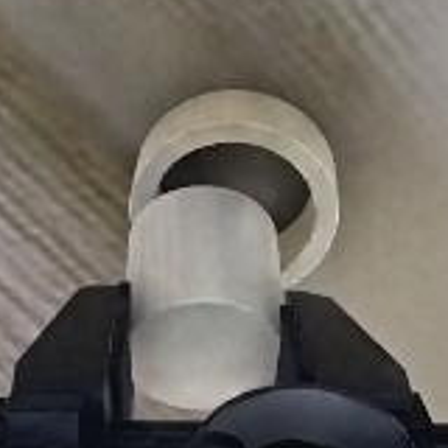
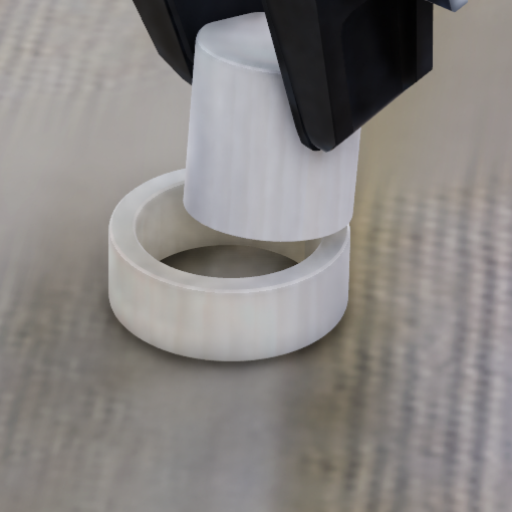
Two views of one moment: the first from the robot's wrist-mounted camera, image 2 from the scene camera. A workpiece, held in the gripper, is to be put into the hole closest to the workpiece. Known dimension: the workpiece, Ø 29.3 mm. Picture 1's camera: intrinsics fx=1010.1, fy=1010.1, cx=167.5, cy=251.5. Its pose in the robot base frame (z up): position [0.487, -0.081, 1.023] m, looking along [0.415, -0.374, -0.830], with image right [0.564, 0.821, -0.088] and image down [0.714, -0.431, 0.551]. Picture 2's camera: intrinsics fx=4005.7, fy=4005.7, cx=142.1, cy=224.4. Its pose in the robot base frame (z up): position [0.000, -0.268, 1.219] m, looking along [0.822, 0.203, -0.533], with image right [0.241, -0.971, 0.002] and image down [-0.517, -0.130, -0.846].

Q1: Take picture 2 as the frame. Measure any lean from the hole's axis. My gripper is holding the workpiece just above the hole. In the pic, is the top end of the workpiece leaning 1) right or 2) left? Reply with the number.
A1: 1
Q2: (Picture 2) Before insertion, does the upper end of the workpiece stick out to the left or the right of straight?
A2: right
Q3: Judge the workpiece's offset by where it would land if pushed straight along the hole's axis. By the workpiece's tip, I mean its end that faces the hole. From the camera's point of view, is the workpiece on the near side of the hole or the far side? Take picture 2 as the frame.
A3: The near side.
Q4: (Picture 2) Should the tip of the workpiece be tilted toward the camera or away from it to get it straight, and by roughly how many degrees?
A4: Away from the camera, 9.1°
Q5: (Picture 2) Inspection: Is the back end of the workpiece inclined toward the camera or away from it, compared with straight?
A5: The back end is inclined 9.1° away from the camera.
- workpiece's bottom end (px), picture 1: (202, 242)
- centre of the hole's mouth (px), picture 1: (232, 216)
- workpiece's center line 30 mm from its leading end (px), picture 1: (204, 356)
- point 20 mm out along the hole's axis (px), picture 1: (229, 273)
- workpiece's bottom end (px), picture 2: (267, 208)
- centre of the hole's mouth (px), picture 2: (229, 224)
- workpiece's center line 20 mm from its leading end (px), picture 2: (277, 100)
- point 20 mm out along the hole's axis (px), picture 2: (231, 125)
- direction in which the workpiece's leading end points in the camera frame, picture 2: [-0.07, 0.92, 0.39]
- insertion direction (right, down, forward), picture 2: [0.00, 0.85, 0.53]
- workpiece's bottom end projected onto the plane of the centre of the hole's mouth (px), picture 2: (267, 230)
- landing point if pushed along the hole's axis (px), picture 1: (204, 230)
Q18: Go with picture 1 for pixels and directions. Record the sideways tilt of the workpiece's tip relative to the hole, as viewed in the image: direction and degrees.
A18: Left, 4.5°
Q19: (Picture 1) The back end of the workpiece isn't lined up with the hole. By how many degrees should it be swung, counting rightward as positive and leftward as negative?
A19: -4.5°
